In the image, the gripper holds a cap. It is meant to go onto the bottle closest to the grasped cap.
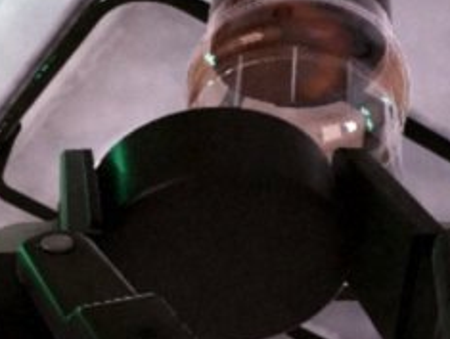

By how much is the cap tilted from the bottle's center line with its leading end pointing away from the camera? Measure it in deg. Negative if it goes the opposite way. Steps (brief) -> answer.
Leading end at (207, 201)
10 mm back along its center line: (213, 237)
If it were straight, that would be at (202, 241)
The difference has a component of 4.0 px closer to the camera
At about 2.96 px/mm, that's 4.0 / 2.96 = 1.4 mm
Its back end leans asin(1.4 / 10) = 8° that way, so its leading end points farther from the camera
Final answer: 8
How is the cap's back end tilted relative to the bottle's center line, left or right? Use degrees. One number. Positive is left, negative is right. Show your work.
Leading end at (207, 201)
10 mm back along its center line: (213, 237)
If it were straight, that would be at (202, 241)
The difference has a component of 10.8 px right
At about 5.2 px/mm, that's 10.8 / 5.2 = 2.1 mm
Its back end leans asin(2.1 / 10) = 12° that way, so its leading end points left
Final answer: -12
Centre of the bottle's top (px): (289, 172)
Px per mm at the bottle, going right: 5.0
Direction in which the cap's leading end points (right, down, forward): [0.04, -0.64, 0.77]
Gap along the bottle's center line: 10.6 mm
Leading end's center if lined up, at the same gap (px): (286, 212)
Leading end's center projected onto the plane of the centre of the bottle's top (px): (213, 162)
